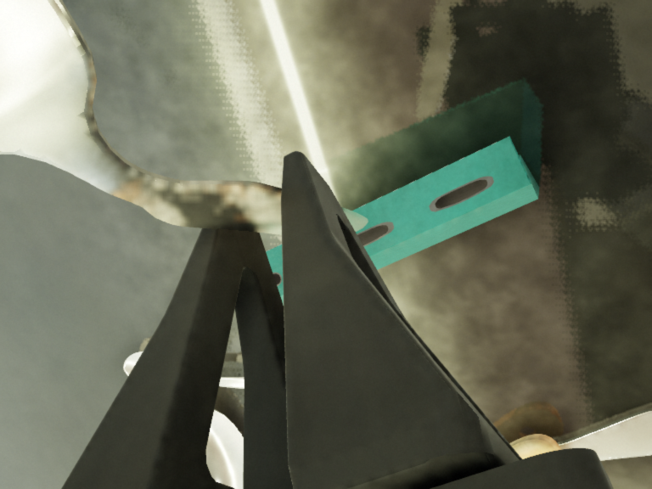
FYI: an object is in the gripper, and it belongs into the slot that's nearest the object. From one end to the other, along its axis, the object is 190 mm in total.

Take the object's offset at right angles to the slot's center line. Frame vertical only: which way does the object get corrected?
Toward the bottom
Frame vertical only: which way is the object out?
Toward the top
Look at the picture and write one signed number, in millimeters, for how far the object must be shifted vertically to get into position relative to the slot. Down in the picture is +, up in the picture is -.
+2 mm
